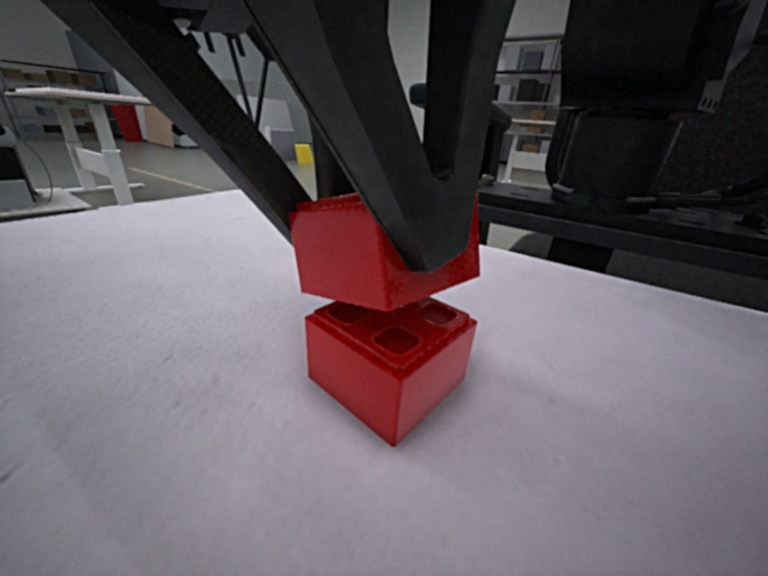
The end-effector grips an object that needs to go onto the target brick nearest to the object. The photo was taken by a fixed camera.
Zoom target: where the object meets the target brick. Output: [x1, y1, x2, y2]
[270, 120, 600, 450]
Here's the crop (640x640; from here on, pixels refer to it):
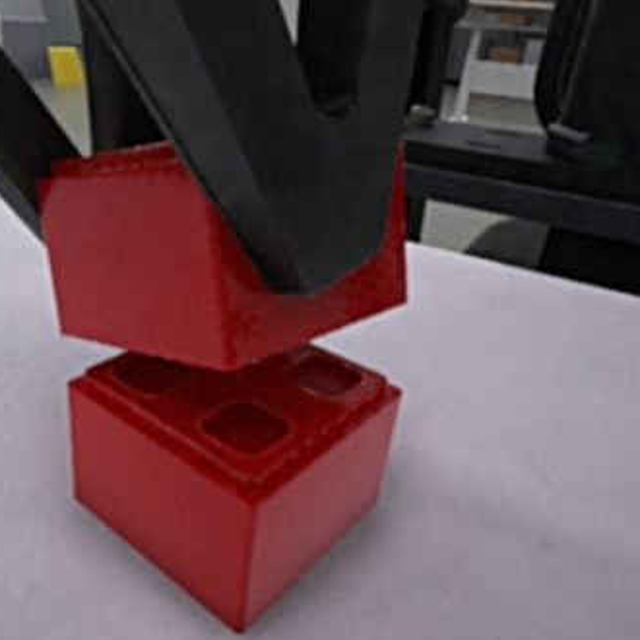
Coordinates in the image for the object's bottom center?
x=231, y=319
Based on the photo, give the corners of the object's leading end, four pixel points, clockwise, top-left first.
x=58, y=335, x=233, y=288, x=410, y=303, x=227, y=373
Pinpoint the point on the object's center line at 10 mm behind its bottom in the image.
x=223, y=238
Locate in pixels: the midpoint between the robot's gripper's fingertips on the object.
x=209, y=272
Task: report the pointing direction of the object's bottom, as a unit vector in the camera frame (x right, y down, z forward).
[0.10, 0.97, 0.23]
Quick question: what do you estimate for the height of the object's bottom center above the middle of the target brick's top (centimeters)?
0.67
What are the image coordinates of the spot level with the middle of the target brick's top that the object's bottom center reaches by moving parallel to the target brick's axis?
x=228, y=365
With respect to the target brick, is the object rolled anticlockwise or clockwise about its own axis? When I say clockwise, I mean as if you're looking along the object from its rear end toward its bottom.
clockwise
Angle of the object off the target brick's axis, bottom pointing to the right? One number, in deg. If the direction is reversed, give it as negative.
10
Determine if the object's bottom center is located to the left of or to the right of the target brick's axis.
left
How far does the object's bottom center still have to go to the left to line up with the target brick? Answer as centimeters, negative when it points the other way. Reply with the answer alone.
-0.14
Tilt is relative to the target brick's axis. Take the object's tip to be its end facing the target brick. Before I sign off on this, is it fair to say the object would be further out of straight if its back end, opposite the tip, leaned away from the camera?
Yes
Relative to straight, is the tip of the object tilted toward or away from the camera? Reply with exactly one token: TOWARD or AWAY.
TOWARD
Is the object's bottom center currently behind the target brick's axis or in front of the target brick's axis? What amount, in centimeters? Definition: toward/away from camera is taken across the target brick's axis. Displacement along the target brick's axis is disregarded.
0.16 cm behind
